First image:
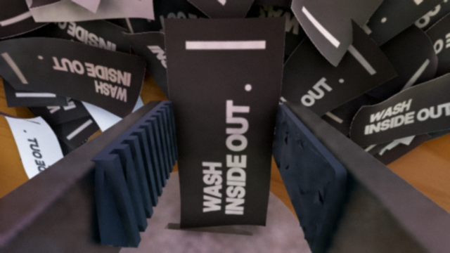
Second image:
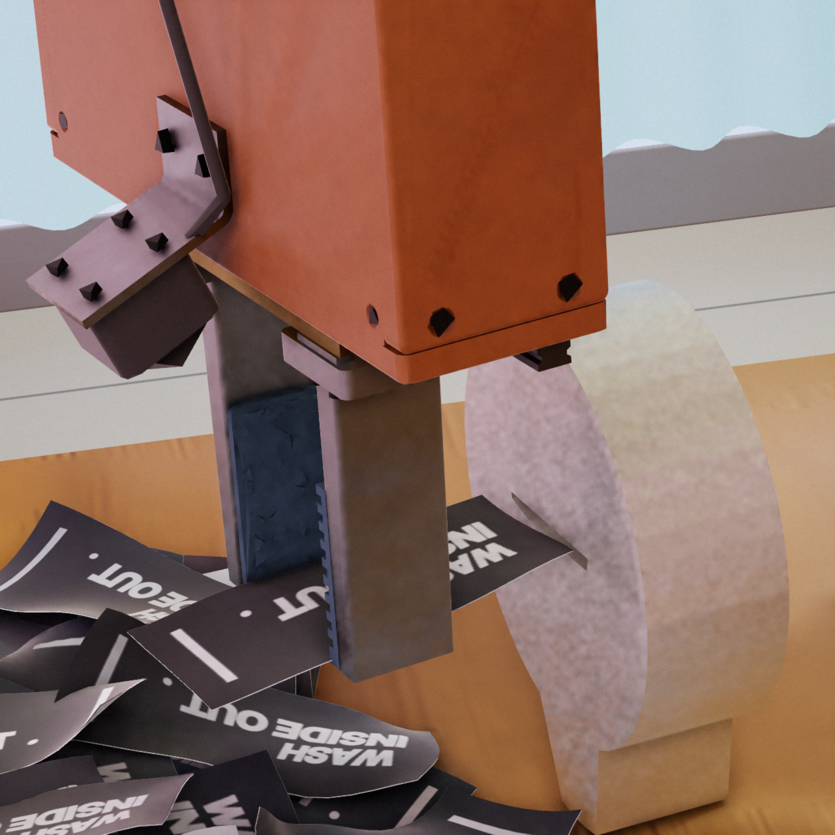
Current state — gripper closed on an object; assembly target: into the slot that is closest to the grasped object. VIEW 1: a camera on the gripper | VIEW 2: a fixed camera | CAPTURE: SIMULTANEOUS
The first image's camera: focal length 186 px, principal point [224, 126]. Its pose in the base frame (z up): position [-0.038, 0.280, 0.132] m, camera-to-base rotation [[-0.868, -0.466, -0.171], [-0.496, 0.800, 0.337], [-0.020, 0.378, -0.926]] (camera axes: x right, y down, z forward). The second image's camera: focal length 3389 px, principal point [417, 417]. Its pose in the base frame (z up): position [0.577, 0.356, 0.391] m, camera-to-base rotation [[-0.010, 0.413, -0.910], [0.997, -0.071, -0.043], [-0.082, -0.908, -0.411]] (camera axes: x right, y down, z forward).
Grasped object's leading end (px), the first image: [223, 227]
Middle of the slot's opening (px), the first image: [209, 228]
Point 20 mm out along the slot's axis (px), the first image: [214, 195]
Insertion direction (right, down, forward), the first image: [-0.14, 0.92, 0.38]
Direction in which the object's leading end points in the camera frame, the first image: [0.00, 0.95, 0.31]
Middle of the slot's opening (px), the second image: [549, 532]
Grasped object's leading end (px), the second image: [530, 524]
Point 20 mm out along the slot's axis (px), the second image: [462, 553]
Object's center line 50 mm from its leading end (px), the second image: [326, 607]
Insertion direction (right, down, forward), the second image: [0.93, -0.22, 0.30]
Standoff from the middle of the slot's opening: 1.7 mm
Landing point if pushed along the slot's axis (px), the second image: [537, 522]
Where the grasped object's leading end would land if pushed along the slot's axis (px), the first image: [222, 229]
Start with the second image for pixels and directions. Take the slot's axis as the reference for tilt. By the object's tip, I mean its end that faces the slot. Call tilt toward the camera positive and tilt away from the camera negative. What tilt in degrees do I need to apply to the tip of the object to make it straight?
+5°
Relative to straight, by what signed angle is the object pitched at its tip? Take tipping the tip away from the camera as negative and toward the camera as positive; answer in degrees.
-5°
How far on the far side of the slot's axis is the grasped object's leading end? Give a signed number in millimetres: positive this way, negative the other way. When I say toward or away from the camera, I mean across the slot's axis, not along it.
+5.6
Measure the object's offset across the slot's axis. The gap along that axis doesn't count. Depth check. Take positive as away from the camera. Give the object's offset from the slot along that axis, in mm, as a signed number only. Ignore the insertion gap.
+5.6
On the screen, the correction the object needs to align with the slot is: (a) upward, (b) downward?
(b) downward
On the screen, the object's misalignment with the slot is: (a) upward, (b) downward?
(a) upward
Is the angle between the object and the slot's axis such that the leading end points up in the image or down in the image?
Up
